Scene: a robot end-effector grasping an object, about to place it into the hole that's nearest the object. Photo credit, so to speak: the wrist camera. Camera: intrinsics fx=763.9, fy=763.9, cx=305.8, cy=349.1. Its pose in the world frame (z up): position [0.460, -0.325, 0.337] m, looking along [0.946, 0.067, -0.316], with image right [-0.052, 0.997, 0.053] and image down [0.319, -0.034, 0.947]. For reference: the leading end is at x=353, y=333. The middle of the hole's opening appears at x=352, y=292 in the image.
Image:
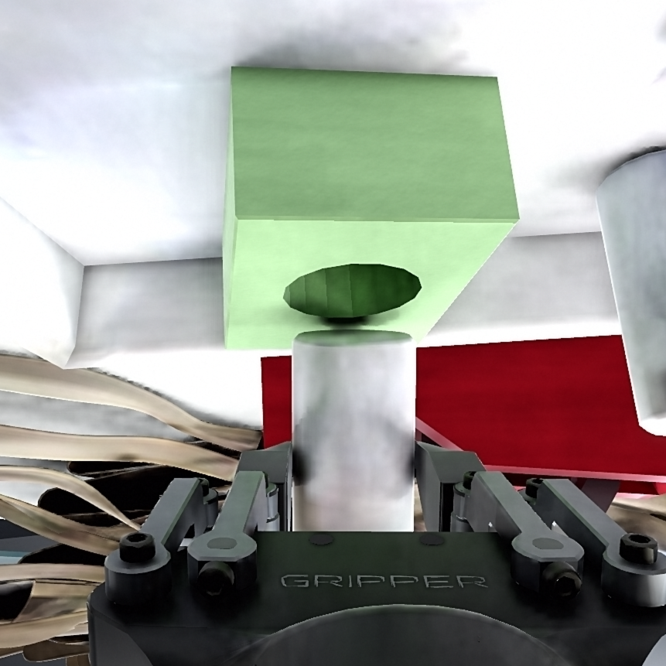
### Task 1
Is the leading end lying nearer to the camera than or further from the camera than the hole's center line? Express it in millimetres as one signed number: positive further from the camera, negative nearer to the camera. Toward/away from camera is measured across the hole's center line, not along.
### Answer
13.0

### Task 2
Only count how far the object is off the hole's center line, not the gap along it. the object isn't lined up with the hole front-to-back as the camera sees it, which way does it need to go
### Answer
forward, toward the camera

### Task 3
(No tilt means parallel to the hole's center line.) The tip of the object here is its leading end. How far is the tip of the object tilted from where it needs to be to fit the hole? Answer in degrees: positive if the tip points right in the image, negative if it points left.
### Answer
+5°

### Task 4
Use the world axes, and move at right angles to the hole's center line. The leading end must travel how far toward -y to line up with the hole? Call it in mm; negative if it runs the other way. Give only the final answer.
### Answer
1.4

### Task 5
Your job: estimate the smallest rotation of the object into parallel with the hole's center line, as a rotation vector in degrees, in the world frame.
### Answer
[-2, -25, 0]

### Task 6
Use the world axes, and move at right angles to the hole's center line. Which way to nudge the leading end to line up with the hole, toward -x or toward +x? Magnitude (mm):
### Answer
-x, 13.0 mm

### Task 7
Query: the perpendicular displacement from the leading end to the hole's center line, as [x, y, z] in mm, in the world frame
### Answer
[-13.0, -1.4, 0.0]

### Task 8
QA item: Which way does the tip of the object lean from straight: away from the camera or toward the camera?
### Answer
The tip leans 24° toward the camera.

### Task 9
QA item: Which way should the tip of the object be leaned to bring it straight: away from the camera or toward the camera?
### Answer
The tip should be leaned 24° away from the camera.

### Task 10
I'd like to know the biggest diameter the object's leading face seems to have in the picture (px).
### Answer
120 px

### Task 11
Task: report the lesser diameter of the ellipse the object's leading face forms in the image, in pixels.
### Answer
11 px

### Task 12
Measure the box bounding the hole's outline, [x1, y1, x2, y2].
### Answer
[282, 263, 421, 317]

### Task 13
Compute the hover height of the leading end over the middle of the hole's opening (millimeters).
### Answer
7.4 mm

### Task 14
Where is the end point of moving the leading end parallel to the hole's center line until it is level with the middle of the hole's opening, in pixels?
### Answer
x=351, y=310
